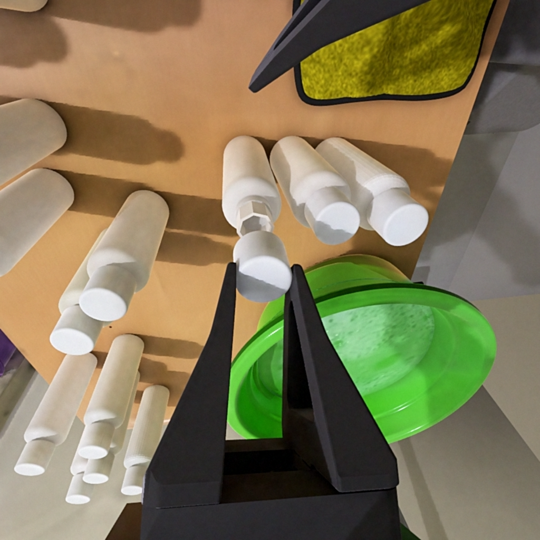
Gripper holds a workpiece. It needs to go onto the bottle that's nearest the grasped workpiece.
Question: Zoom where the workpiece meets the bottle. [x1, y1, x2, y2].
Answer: [210, 180, 330, 300]
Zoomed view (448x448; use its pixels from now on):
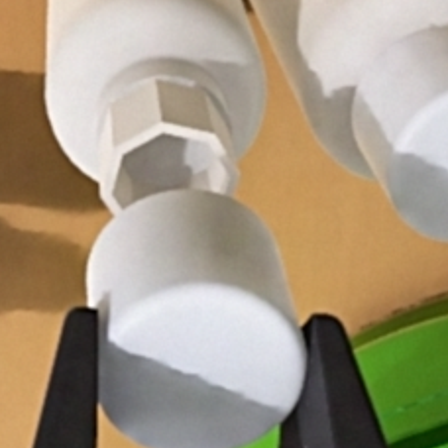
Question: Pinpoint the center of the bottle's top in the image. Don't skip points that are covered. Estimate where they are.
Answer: (171, 186)
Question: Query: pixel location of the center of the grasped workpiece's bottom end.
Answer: (184, 273)
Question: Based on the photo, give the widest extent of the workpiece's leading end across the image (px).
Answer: 193 px
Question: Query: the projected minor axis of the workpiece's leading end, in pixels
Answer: 163 px
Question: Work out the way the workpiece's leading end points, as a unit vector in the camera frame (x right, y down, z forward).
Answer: [-0.12, -0.58, 0.81]
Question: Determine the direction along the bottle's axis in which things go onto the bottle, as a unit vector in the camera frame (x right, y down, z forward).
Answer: [-0.11, -0.61, 0.79]
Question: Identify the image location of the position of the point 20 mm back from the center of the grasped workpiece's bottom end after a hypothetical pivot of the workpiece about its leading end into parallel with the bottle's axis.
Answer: (199, 370)
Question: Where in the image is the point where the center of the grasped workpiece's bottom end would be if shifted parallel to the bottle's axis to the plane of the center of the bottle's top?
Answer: (172, 196)
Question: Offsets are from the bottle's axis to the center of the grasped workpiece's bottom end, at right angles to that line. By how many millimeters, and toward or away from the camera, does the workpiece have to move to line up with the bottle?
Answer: 2 mm toward the camera.
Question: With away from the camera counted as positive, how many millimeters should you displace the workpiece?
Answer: -2 mm
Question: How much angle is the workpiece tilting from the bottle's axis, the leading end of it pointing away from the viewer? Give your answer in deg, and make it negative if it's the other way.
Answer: 2
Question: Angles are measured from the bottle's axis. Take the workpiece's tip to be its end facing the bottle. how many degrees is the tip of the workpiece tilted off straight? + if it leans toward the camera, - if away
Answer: -2°
